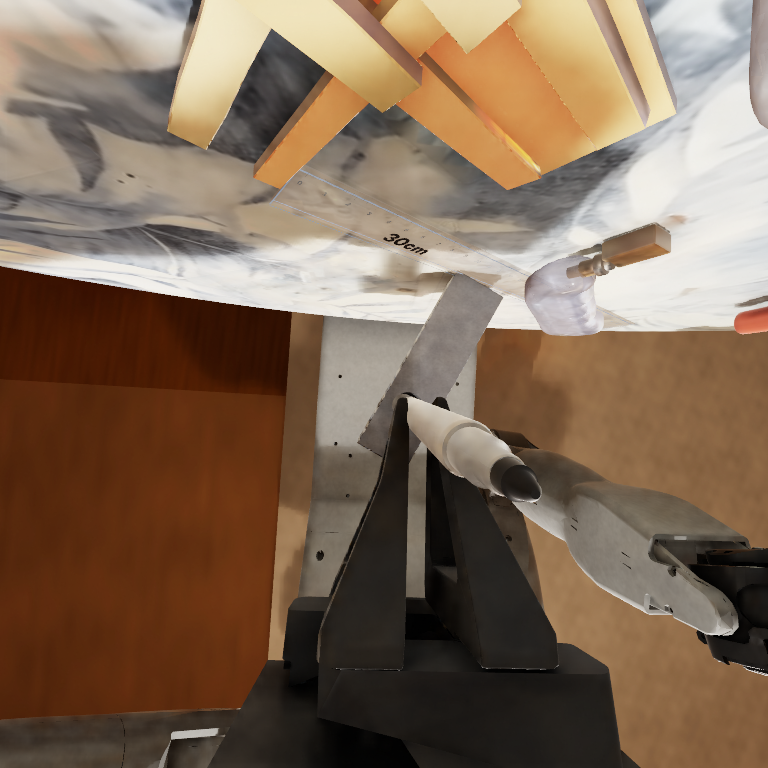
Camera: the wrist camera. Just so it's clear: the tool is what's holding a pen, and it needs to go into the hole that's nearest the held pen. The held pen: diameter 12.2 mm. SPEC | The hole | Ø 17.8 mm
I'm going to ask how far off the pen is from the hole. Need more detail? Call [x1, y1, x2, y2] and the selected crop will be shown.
[350, 360, 450, 460]
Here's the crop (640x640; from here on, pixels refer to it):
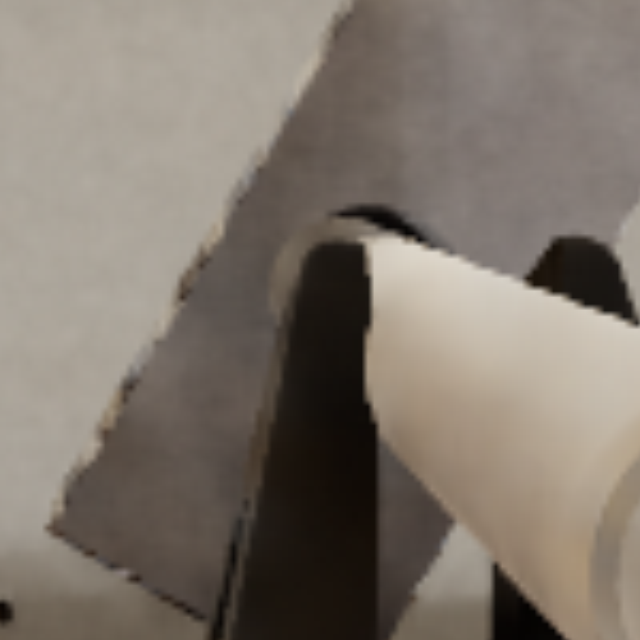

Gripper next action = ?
Tilt the pen's back end 2 degrees toward the top of the picture, pivoting on its leading end. Shift the pen 3.9 mm to the right. Then slide it straight in.

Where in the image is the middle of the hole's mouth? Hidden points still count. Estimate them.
(370, 305)

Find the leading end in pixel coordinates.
(337, 288)

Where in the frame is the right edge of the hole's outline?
(469, 305)

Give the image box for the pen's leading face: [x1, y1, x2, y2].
[268, 218, 407, 357]

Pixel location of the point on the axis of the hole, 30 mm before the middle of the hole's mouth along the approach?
(413, 321)

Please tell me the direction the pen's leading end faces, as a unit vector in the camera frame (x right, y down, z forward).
[-0.06, -0.02, 1.00]

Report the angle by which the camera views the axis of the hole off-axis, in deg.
7

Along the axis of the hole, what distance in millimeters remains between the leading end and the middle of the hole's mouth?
Can't tell exactly from nearly end-on: roughly 0 to 19 mm. A look from the side would settle it.

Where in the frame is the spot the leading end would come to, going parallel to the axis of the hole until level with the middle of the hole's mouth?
(327, 284)

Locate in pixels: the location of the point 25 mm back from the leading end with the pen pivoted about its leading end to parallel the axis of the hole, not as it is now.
(369, 299)
